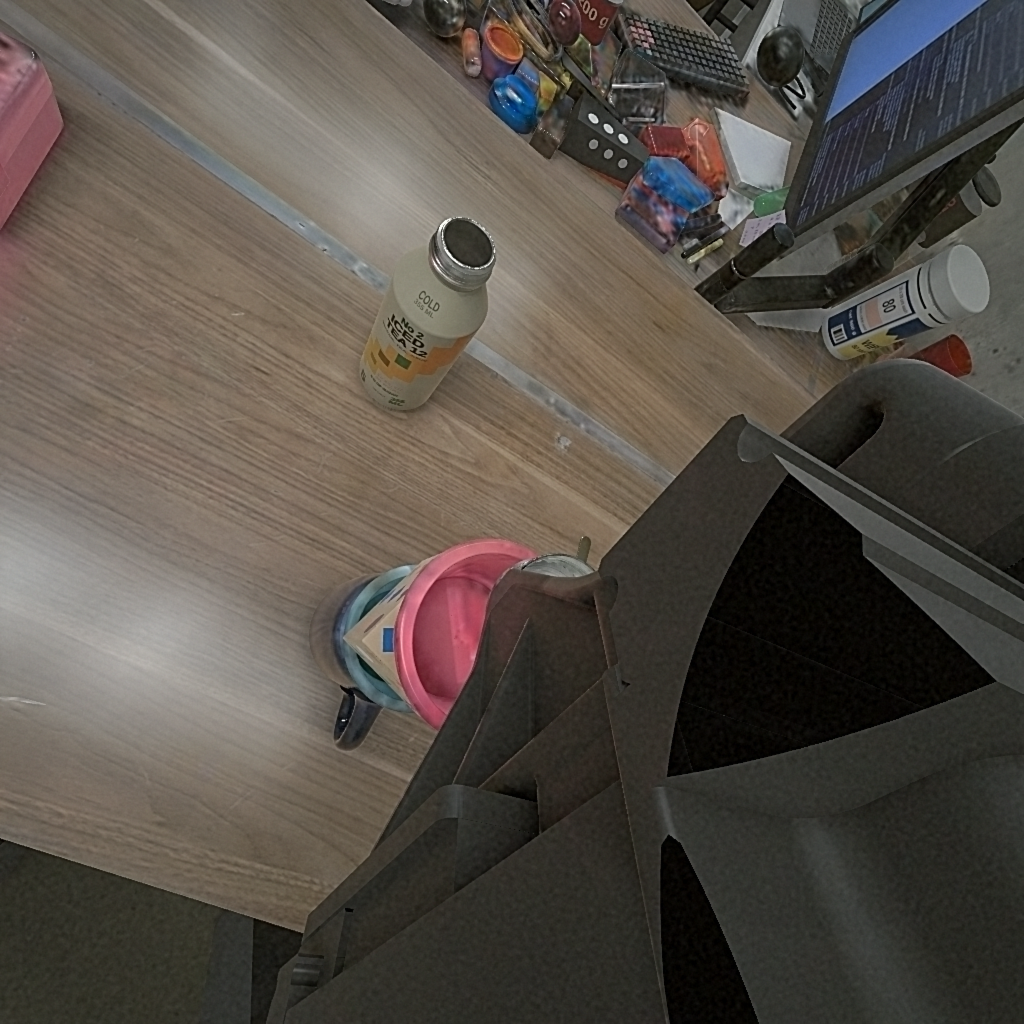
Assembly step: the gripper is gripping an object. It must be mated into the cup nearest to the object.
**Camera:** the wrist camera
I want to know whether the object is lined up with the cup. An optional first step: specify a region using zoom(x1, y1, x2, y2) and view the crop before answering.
zoom(370, 430, 770, 830)
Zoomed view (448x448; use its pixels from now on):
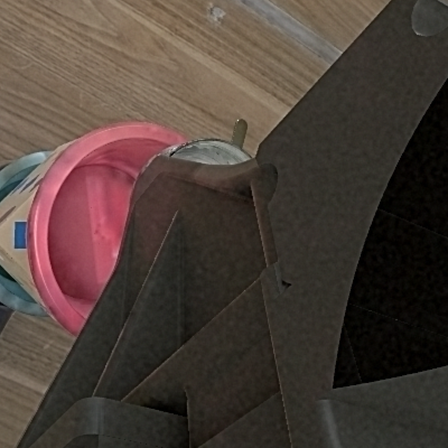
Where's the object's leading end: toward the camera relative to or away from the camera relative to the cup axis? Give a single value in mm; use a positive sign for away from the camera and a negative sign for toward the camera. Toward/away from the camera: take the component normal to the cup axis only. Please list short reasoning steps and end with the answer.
Leading end at (188, 210), cup at (142, 233)
Gap along the axis ≈ 24.9 mm
Pushed straight in, it lands at (151, 211)
Its miss has a component of 8.9 px away from the camera
Scale that way ≈ 2.9 px/mm
Offset = 8.9 / 2.9 = 3.1 mm
=> +3.1
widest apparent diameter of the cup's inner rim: 197 px
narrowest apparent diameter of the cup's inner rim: 175 px
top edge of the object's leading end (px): (189, 144)
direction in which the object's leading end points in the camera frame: [-0.41, 0.16, 0.90]
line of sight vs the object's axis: 27°
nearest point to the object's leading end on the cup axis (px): (178, 235)
